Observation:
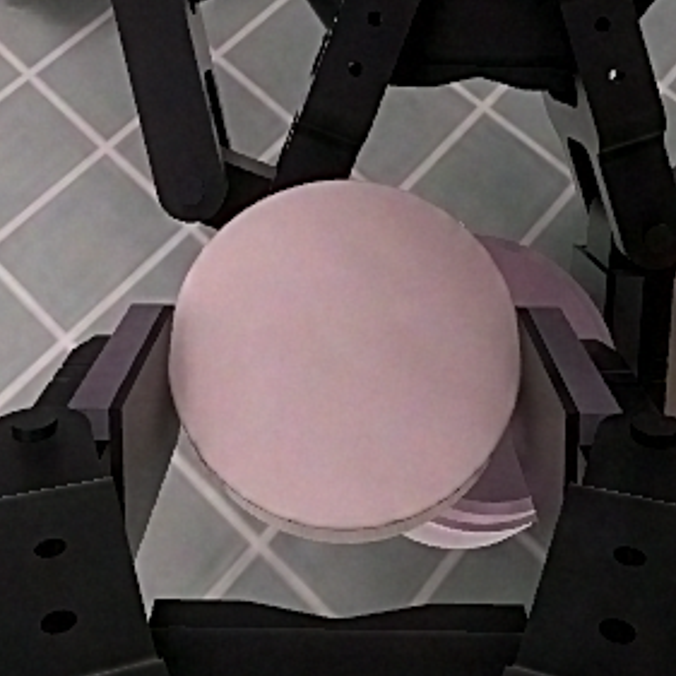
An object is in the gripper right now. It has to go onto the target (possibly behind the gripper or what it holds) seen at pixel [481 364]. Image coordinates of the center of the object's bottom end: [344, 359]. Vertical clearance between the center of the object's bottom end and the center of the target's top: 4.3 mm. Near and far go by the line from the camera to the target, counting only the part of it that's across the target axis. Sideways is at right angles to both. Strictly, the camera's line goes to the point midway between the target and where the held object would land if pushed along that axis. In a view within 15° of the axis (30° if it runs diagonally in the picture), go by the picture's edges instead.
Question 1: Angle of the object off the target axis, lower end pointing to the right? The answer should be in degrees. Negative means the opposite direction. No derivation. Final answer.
5
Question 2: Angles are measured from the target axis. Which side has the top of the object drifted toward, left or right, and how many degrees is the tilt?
Left, 5°
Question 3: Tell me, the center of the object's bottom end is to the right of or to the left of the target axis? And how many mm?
left, 19.9 mm
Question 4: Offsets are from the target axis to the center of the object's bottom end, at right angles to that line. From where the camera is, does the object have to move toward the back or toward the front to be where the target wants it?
back
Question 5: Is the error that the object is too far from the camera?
No
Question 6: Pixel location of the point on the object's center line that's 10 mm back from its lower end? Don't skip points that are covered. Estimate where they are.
[343, 338]
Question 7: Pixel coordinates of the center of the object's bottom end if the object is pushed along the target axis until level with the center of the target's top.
[343, 366]
